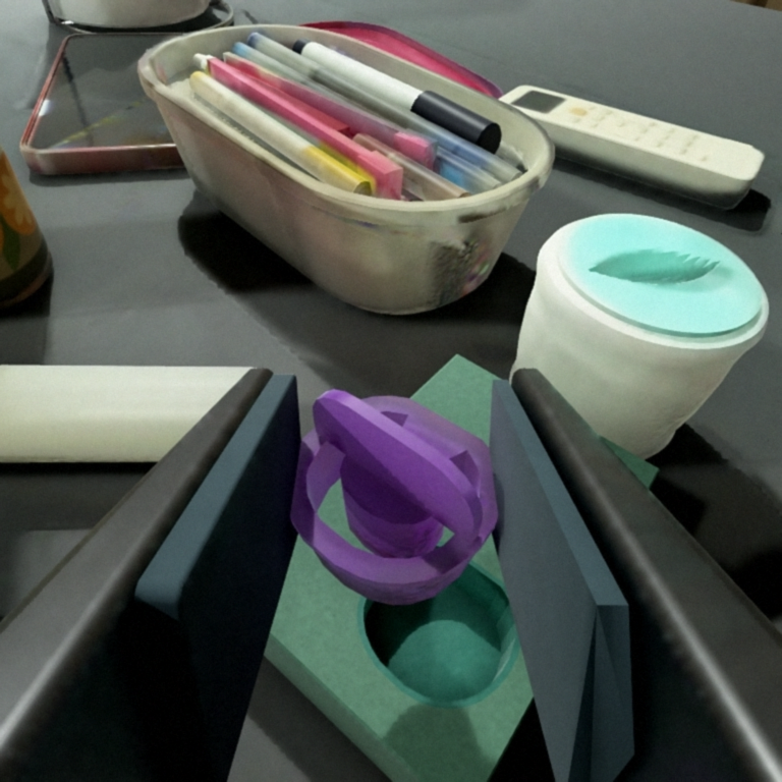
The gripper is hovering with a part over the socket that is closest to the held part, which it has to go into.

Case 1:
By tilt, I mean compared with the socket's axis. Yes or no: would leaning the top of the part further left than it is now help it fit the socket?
no
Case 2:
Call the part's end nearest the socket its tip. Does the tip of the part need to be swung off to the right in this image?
No.
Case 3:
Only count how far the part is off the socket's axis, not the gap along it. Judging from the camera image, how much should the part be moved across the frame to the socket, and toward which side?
11.5 mm toward the right
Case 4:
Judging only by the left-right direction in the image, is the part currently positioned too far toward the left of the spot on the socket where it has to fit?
Yes
